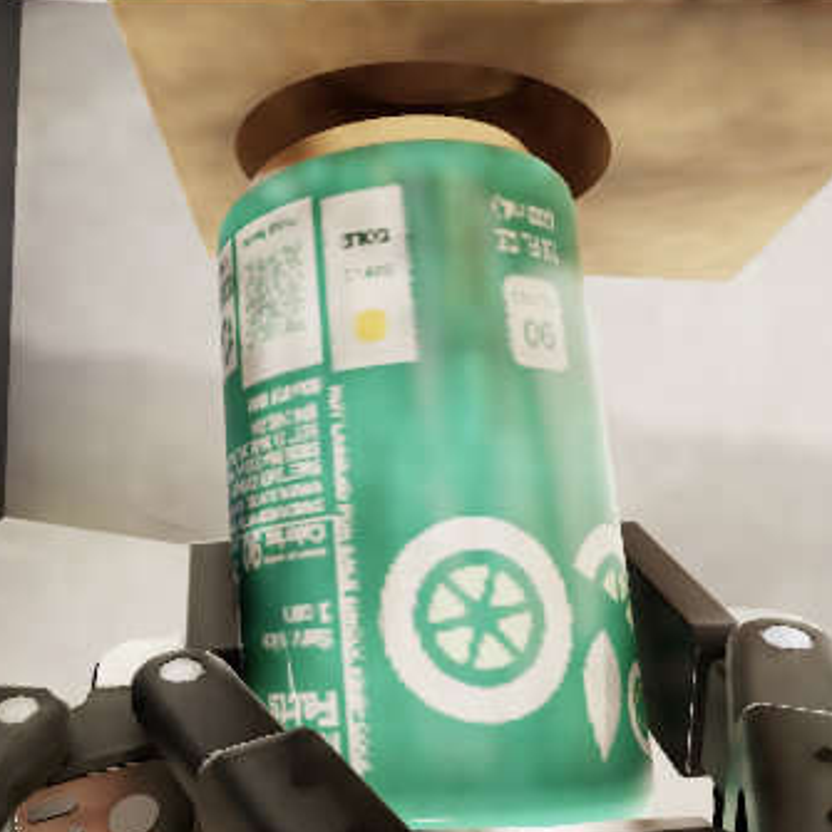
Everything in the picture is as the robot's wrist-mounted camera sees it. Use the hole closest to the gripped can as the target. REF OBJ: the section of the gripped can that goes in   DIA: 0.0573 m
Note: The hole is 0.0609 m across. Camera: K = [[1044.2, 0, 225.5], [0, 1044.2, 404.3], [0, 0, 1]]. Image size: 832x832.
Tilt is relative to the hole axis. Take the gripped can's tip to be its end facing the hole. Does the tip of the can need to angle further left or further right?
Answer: Further right
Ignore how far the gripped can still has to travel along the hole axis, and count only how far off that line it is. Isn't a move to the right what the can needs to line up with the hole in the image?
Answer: Yes
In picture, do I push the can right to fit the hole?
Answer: Yes
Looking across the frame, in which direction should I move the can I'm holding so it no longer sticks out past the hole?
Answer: To the right.
